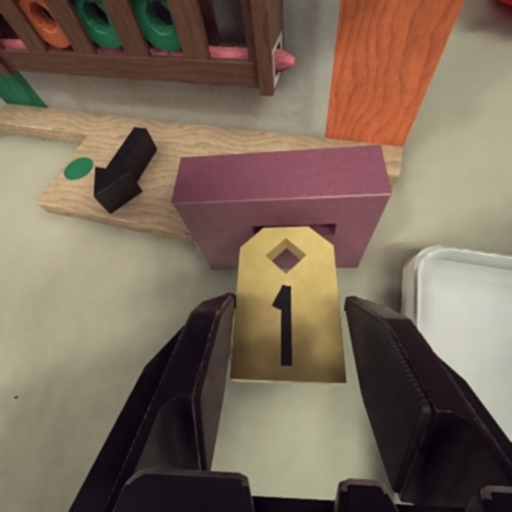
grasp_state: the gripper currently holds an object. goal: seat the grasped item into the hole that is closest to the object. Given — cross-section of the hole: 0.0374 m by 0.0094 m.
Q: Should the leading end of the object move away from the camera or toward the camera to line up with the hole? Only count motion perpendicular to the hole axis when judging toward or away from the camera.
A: Away
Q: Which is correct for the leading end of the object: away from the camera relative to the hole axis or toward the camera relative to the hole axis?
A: Toward
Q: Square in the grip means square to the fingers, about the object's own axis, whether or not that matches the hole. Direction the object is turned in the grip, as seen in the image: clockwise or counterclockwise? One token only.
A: counterclockwise
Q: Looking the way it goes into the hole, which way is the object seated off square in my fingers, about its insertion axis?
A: Counterclockwise
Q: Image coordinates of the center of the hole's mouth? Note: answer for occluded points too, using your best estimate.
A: (293, 230)
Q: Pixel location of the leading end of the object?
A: (286, 232)
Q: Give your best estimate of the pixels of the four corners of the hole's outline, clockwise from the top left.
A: (251, 226), (336, 223), (334, 235), (253, 237)
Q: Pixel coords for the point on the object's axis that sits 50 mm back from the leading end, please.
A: (286, 359)
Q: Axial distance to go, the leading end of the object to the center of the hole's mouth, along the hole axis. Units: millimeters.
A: 7 mm
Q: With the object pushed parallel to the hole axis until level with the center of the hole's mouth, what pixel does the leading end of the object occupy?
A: (285, 217)
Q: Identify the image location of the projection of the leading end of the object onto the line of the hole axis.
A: (293, 244)
